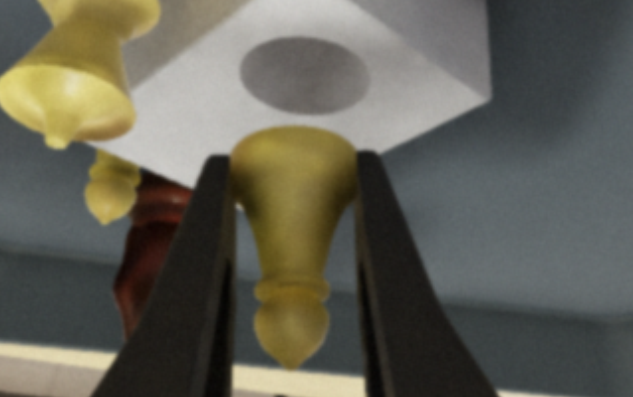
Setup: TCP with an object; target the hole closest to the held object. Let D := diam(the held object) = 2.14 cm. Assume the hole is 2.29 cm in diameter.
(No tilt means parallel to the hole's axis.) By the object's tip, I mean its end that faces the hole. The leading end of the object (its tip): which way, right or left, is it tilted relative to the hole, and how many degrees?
Left, 4°

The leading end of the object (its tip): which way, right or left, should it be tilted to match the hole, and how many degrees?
Right, 4°
